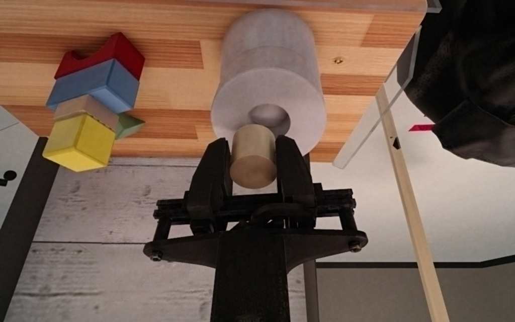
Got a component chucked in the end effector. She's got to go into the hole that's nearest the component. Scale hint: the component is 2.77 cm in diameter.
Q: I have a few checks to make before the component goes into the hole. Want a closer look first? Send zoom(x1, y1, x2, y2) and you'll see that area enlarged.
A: zoom(200, 80, 320, 200)
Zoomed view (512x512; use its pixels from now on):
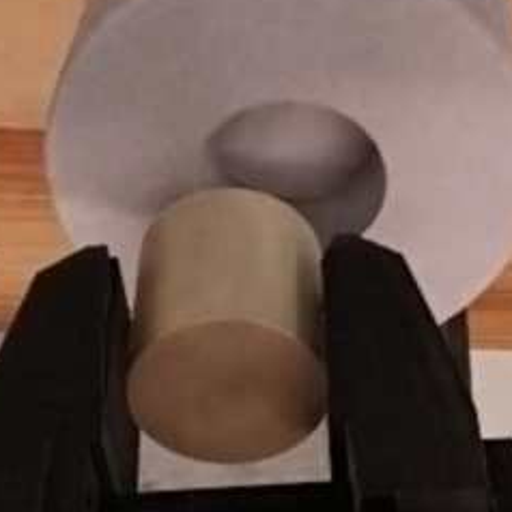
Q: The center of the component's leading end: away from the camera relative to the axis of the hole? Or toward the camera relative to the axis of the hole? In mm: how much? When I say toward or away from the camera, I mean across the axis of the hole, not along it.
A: Away, 7 mm
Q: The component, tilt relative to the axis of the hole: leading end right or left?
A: Left
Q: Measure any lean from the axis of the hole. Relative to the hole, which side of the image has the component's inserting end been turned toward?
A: Left
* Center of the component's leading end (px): [230, 261]
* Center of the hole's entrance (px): [289, 184]
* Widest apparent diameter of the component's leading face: 182 px
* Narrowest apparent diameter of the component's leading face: 143 px
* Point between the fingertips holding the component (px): [227, 297]
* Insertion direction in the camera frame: [0.07, -0.67, 0.74]
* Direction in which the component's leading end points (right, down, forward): [0.00, -0.67, 0.74]
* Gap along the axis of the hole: 12 mm
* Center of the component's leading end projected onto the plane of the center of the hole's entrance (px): [236, 216]
